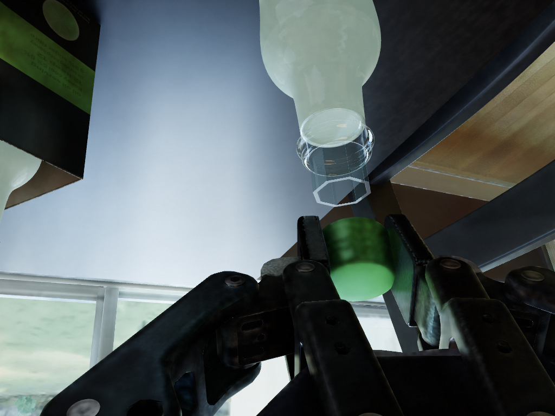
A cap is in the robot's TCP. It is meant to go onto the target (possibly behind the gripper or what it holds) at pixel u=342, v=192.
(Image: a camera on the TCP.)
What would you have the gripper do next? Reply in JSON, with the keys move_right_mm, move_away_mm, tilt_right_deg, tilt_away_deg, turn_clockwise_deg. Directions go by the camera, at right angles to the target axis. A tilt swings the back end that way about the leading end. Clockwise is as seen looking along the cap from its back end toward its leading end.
{"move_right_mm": -0.9, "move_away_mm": -9.8, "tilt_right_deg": 0, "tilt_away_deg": 14, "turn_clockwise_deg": 0}
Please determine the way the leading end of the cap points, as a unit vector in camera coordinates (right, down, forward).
[-0.02, -0.74, 0.67]
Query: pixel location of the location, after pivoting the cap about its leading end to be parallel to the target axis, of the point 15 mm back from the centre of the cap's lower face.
(358, 280)
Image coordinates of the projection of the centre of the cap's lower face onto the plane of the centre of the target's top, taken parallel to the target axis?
(346, 205)
